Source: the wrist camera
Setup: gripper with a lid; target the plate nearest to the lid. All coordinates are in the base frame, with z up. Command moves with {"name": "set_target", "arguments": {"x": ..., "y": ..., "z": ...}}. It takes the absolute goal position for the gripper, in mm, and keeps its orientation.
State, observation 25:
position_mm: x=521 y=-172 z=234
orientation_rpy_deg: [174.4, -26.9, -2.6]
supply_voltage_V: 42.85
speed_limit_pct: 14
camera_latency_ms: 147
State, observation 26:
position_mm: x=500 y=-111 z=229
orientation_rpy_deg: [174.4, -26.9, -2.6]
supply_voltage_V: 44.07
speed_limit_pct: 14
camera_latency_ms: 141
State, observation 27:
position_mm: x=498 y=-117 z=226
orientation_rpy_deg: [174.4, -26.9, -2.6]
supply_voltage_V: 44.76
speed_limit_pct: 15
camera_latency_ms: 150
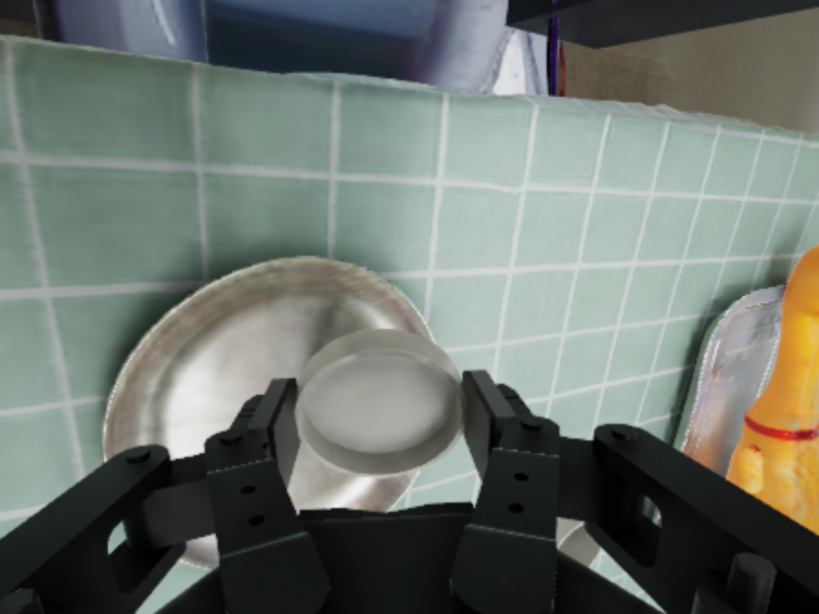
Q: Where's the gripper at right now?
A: x=498 y=-117 z=226
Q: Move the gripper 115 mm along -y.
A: {"name": "set_target", "arguments": {"x": 498, "y": -232, "z": 226}}
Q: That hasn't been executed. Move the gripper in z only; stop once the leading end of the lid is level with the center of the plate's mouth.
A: {"name": "set_target", "arguments": {"x": 498, "y": -117, "z": 183}}
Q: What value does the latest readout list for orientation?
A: [174.4, -26.9, -2.6]
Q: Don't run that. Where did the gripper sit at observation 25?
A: x=521 y=-172 z=234
